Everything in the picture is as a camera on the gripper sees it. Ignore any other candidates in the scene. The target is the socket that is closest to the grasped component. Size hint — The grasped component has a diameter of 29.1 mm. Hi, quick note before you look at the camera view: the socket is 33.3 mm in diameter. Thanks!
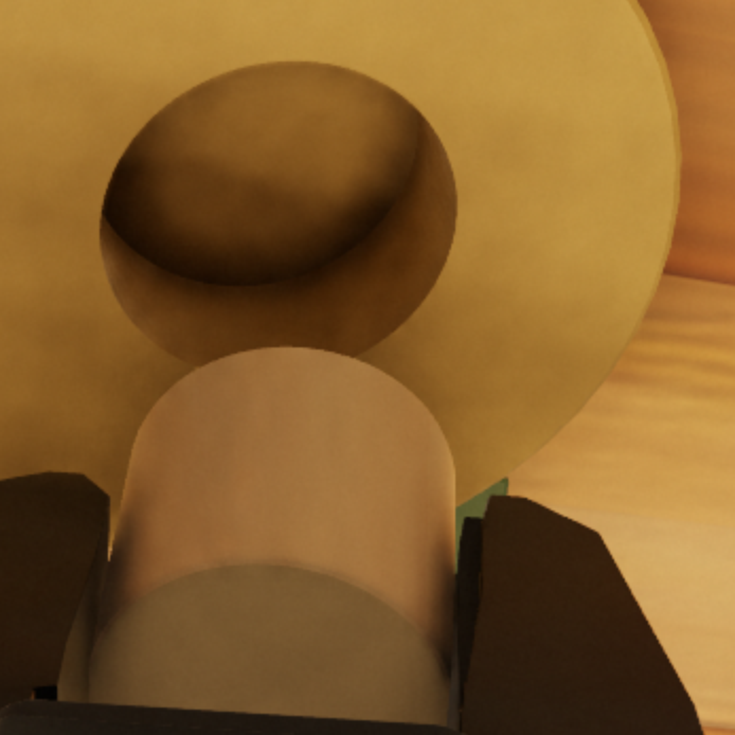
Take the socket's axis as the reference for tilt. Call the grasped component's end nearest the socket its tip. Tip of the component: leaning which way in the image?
Right
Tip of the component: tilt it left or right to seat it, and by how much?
Left by 13°
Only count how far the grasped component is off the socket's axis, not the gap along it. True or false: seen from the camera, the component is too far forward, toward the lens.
False
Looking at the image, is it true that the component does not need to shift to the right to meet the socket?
No
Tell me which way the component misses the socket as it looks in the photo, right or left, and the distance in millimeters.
Left, 5.6 millimeters
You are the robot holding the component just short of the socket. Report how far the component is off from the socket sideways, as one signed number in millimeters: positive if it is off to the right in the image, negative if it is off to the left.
-5.6 mm
